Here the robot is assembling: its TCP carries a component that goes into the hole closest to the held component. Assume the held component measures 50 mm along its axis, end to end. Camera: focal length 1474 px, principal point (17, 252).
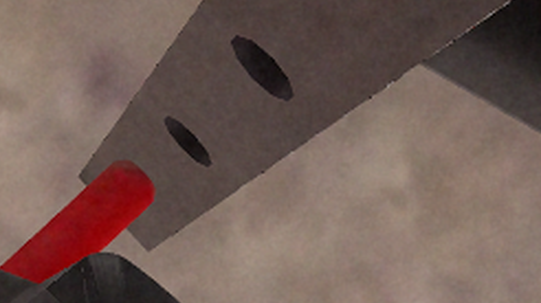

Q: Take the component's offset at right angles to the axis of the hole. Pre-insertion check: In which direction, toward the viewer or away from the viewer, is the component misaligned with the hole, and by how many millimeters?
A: Away from the viewer, 2 mm
